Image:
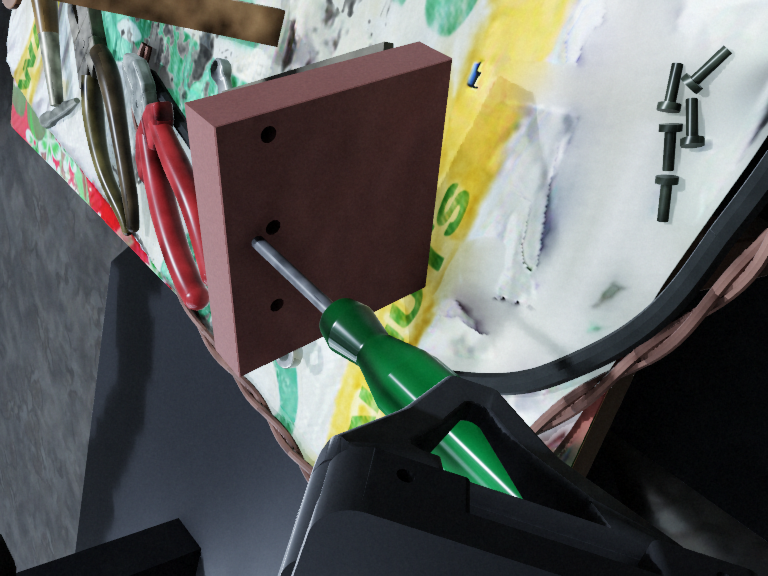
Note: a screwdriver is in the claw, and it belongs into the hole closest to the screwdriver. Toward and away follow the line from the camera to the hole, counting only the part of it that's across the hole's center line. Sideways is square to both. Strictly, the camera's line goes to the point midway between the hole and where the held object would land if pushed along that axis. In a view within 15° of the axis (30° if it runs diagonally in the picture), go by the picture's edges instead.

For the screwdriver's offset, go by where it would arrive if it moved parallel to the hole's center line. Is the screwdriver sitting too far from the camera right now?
No

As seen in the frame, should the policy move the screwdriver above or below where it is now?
Above

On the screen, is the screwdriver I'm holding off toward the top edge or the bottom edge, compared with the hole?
bottom

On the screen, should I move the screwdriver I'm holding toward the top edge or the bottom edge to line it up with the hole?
top
